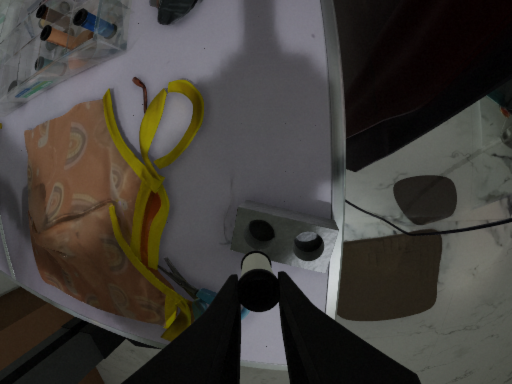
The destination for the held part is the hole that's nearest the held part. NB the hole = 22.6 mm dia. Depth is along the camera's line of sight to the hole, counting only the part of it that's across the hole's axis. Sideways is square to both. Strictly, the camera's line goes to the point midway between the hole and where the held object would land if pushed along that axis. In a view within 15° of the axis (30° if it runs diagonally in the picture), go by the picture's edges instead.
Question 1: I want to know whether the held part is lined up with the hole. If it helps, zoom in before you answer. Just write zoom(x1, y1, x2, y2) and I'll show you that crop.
zoom(190, 180, 380, 370)
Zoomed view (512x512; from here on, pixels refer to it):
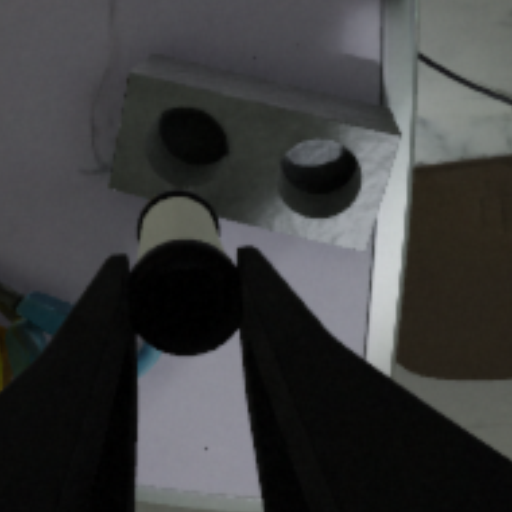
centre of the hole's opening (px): [185, 147]
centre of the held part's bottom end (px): [178, 227]
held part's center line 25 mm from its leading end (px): [177, 255]
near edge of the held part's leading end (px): [196, 192]
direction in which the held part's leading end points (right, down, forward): [0.01, 0.07, 1.00]
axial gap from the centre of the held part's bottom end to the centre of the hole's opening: 27.7 mm
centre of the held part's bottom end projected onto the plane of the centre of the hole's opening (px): [198, 185]
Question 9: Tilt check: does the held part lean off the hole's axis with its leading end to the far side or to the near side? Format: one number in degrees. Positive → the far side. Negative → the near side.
16
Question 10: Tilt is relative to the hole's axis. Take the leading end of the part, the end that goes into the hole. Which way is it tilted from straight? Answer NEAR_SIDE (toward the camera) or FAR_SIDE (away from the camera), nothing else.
FAR_SIDE
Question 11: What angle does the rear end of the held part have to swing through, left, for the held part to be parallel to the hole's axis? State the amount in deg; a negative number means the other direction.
4
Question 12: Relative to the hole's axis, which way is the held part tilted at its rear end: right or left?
right
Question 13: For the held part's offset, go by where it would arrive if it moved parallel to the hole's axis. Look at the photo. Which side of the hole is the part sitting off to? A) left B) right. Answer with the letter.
B
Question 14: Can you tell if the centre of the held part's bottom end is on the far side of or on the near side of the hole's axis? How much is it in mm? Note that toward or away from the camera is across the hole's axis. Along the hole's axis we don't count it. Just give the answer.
far side, 7.9 mm
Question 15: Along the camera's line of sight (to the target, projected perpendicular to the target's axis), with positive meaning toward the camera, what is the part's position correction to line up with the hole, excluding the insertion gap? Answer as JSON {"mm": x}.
{"mm": 7.9}
